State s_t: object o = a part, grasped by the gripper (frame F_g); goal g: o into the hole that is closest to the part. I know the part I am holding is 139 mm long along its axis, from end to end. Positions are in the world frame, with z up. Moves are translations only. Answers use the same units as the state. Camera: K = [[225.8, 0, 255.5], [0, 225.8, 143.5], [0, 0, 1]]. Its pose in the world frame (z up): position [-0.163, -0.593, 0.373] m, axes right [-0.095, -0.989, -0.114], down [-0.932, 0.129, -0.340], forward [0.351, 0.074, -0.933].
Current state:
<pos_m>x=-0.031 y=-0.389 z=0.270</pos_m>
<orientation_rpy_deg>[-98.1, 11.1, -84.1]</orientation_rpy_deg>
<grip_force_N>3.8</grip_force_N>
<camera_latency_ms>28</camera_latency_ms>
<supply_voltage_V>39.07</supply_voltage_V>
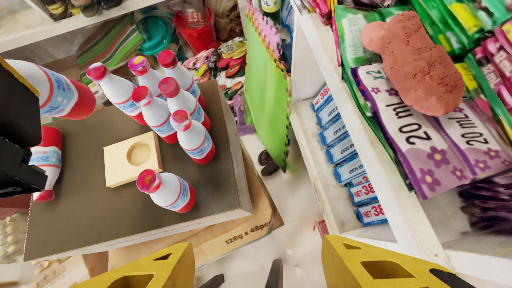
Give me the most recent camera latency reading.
28 ms
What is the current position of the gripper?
x=-0.031 y=-0.389 z=0.270
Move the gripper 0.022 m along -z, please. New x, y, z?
x=-0.031 y=-0.389 z=0.248
